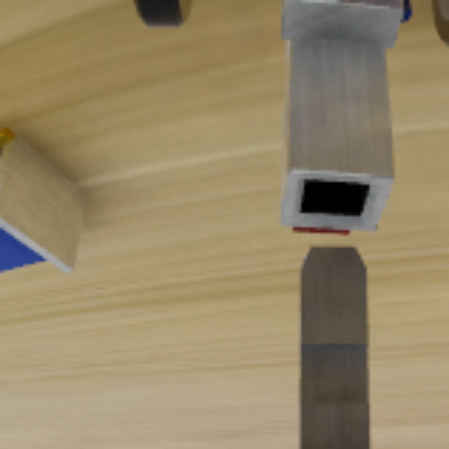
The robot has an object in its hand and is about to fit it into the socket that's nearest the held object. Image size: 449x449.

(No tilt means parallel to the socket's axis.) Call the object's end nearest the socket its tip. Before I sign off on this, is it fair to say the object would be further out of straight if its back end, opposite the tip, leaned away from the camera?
Yes
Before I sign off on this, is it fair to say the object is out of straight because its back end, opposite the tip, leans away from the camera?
Yes
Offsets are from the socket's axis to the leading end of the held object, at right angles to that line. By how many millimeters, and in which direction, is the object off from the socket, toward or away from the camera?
1.8 mm away from the camera
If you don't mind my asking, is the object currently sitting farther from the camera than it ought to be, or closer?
farther
